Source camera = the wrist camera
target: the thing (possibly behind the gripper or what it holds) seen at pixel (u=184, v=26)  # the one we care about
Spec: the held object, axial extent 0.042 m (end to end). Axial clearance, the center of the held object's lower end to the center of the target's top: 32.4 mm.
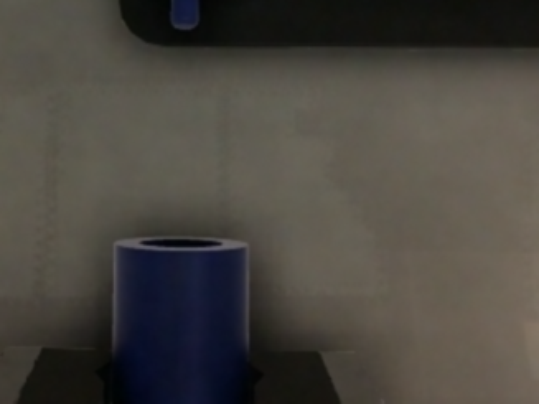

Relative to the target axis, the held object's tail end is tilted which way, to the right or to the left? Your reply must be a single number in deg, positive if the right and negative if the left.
0
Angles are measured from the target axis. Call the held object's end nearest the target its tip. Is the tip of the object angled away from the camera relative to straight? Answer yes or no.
no
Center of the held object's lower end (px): x=181, y=243
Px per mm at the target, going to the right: 6.2
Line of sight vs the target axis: 72°
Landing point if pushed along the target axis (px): x=182, y=26
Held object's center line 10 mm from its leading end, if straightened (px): x=180, y=322
